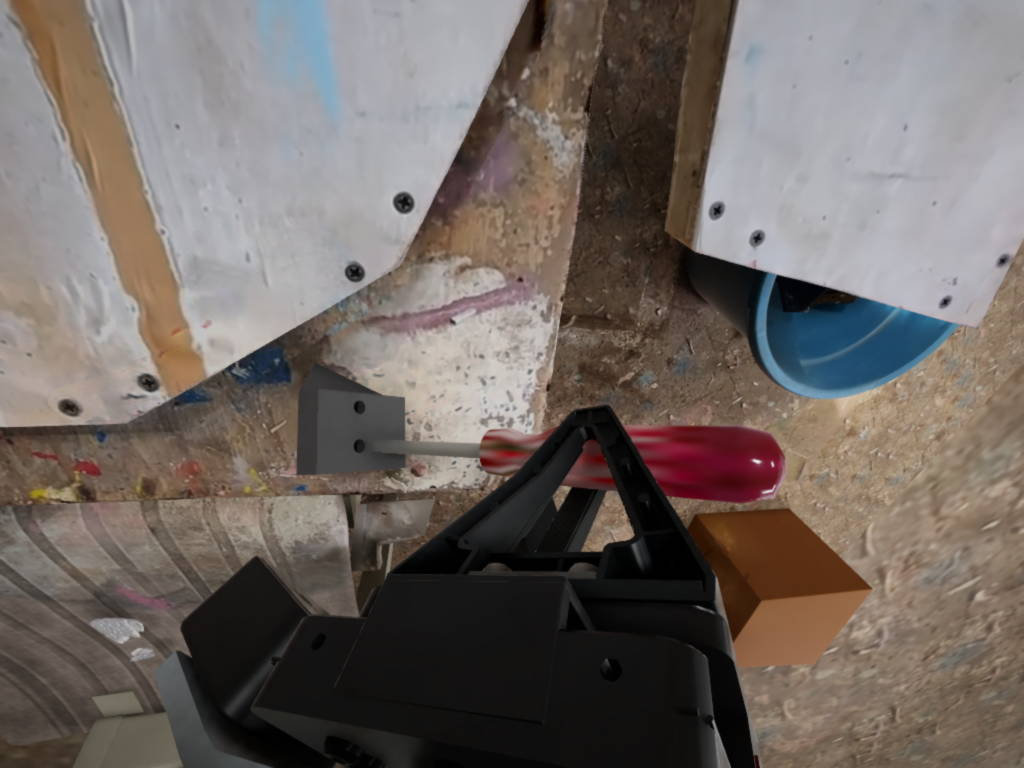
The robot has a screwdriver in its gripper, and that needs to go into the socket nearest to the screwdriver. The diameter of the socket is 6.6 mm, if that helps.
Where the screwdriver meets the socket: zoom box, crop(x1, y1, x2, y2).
crop(330, 390, 430, 490)
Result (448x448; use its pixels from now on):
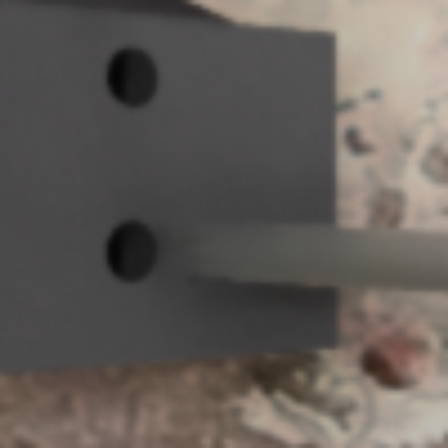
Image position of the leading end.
(171, 248)
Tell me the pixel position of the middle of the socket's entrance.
(132, 251)
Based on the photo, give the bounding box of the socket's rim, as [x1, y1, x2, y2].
[106, 220, 157, 282]
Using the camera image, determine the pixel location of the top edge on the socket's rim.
(131, 220)
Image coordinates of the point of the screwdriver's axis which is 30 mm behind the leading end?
(370, 257)
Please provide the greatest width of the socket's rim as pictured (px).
63 px
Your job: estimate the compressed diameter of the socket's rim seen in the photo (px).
51 px
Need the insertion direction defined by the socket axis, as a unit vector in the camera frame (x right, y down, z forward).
[-0.83, 0.12, 0.54]
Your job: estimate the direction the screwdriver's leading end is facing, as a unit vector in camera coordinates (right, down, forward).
[-0.84, 0.04, 0.55]
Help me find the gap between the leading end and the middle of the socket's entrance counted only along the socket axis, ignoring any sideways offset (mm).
1.5 mm
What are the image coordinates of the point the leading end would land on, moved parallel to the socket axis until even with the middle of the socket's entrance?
(162, 248)
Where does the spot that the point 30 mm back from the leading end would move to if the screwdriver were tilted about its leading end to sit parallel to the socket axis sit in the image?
(369, 234)
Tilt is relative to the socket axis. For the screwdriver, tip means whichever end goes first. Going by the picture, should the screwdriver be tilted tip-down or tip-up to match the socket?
tip-down
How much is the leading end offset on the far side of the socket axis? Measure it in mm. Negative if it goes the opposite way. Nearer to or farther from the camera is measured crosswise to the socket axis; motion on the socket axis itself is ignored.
3.9
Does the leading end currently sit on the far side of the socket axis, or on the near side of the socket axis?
Far side
